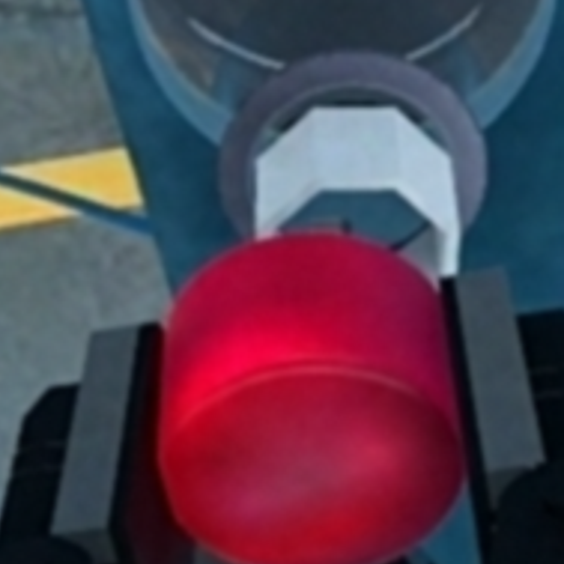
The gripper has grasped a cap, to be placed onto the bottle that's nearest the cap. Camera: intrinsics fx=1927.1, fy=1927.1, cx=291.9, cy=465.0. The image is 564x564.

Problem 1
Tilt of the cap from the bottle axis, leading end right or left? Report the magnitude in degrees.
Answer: 0 degrees

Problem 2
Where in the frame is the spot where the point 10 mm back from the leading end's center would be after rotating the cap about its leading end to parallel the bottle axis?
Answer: (310, 409)

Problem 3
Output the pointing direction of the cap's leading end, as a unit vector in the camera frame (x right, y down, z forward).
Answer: [-0.01, -0.68, 0.73]

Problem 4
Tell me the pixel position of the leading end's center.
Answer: (309, 350)

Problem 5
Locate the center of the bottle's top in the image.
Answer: (356, 265)

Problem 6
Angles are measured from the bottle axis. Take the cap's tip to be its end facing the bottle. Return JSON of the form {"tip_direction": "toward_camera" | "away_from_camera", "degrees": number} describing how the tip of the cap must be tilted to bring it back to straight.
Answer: {"tip_direction": "away_from_camera", "degrees": 4}

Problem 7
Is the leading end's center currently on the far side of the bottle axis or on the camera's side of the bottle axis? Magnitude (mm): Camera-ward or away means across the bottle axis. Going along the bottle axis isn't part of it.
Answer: 4.9 mm to the camera's side

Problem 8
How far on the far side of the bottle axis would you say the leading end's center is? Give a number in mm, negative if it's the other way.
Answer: -4.9

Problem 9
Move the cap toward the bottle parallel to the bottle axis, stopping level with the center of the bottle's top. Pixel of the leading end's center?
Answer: (307, 230)

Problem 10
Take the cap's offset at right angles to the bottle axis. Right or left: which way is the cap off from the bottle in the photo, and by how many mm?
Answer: Left, 5.4 mm

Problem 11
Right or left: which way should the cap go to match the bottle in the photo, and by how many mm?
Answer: Right, 5.4 mm

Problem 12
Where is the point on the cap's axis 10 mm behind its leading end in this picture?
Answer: (311, 415)
